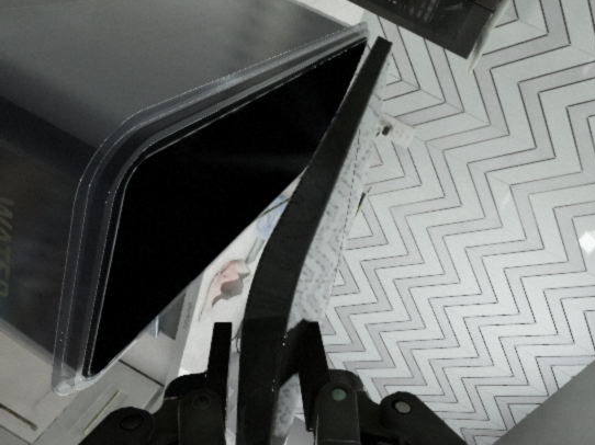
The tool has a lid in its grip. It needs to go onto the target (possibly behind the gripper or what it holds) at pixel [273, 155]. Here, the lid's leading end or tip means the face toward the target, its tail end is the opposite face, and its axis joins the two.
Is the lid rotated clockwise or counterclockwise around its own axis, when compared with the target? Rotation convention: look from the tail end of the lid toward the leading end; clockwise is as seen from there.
counterclockwise
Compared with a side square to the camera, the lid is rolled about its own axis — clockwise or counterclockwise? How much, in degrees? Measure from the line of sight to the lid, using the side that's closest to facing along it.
34° counterclockwise
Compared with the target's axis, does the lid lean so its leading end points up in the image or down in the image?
down
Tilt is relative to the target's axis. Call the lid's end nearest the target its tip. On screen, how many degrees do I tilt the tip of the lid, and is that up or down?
15°, up
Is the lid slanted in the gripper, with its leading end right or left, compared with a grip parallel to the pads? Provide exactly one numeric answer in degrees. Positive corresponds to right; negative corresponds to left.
-71
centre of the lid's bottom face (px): x=329, y=197
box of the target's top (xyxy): [69, 27, 375, 412]
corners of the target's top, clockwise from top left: x=114, y=152, x=375, y=27, x=320, y=157, x=69, y=412
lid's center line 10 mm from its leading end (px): x=346, y=201
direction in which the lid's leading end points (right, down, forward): [-0.97, -0.22, 0.07]
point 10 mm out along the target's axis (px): x=287, y=163
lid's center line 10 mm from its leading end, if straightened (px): x=344, y=205
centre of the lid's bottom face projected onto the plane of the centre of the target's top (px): x=268, y=164
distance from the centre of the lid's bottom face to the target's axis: 6 mm
